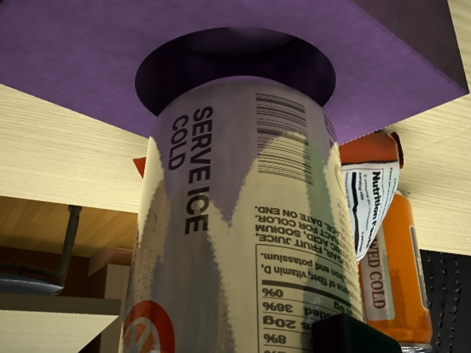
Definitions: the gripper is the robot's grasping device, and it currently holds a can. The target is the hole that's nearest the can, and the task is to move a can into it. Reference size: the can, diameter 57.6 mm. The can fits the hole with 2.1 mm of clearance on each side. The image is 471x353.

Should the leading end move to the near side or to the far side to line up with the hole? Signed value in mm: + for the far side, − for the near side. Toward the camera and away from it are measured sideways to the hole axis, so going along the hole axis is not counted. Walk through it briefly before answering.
Leading end at [242, 129], hole at [235, 90]
Gap along the axis ≈ 8.7 mm
Pushed straight in, it lands at [241, 105]
Its miss has a component of 15.4 px to the far side
Scale that way ≈ 1.64 px/mm
Offset = 15.4 / 1.64 = 9.4 mm
Final answer: -9.4

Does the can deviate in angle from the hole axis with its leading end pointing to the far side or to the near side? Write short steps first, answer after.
If it were straight, the can would be seen about 62° from end-on
It's seen about 47° from end-on
Its back end leans 62 - 47 = 15° to the near side, so its leading end points to the far side
Final answer: far side

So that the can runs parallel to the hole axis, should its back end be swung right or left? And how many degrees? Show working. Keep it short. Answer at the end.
Leading end at [242, 129]
50 mm back along its center line: [243, 271]
If it were straight, that would be at [246, 287]
The difference has a component of 2.7 px left
At about 3.72 px/mm, that's 2.7 / 3.72 = 0.7 mm
Its back end leans asin(0.7 / 50) = 1° that way, so its leading end points right
Final answer: right, 1°

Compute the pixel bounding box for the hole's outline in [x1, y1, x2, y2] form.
[135, 26, 335, 135]

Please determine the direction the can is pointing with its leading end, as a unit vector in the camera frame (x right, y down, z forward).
[0.02, -0.76, 0.65]

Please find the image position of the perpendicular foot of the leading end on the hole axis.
[235, 114]
